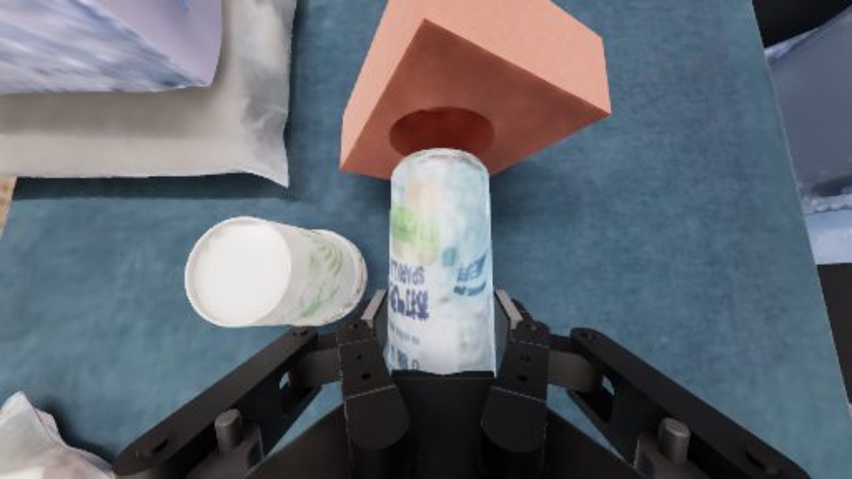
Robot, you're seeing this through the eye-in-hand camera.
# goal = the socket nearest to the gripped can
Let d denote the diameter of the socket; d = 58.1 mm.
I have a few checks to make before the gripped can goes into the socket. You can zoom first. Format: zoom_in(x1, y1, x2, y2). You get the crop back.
zoom_in(200, 20, 620, 440)
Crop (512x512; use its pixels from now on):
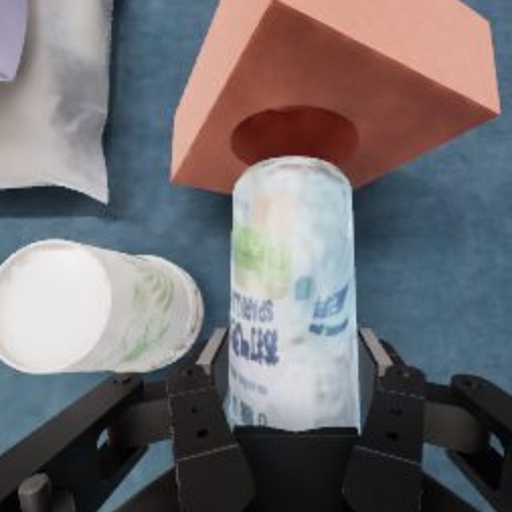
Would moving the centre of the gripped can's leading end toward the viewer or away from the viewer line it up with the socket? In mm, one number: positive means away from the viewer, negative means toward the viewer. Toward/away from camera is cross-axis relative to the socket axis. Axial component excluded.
-8.7
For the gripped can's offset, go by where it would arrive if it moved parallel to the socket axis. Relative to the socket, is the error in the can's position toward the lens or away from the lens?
Away from the lens
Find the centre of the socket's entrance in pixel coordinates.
(294, 146)
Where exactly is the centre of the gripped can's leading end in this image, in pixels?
(292, 180)
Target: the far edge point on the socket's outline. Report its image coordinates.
(294, 174)
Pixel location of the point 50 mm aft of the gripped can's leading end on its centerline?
(292, 285)
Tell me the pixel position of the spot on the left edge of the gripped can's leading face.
(240, 181)
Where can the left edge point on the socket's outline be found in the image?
(230, 148)
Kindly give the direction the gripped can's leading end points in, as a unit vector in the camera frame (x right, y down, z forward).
[0.00, -0.99, 0.17]
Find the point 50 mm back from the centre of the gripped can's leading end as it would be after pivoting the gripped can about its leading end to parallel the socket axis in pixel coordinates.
(292, 285)
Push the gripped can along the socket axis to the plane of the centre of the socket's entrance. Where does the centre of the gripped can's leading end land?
(291, 155)
